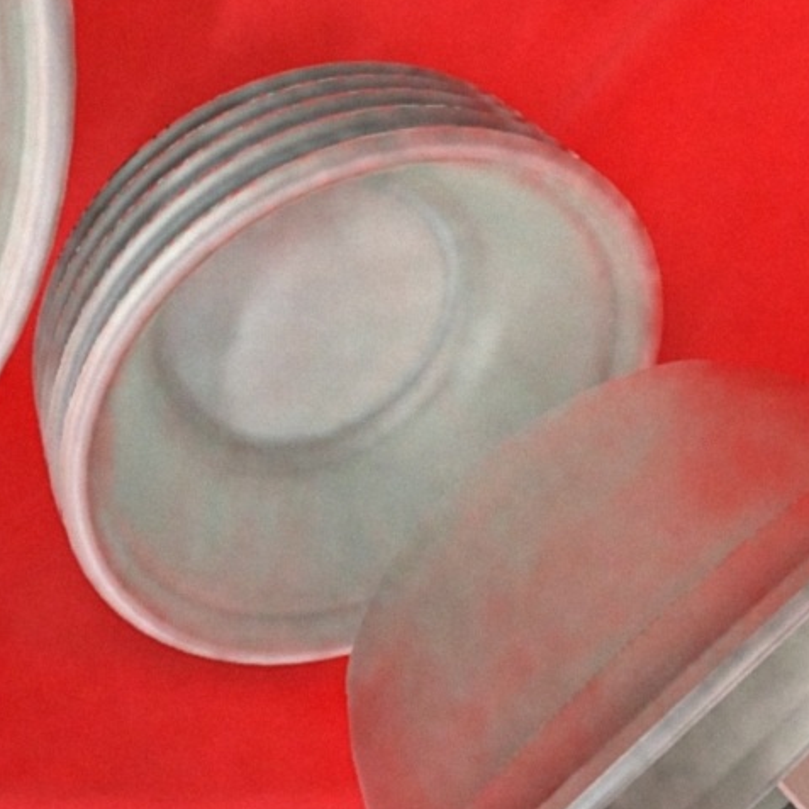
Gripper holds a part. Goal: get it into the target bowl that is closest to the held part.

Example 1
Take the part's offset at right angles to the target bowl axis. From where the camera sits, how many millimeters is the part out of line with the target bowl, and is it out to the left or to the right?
13.6 mm, to the right

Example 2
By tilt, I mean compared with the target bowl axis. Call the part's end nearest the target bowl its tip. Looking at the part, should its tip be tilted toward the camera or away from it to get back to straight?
away

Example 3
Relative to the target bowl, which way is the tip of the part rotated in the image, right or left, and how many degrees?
Left, 4 degrees

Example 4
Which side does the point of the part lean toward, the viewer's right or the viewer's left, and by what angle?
The viewer's left, 4°

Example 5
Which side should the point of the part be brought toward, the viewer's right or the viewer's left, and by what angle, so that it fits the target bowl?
The viewer's right, 4°
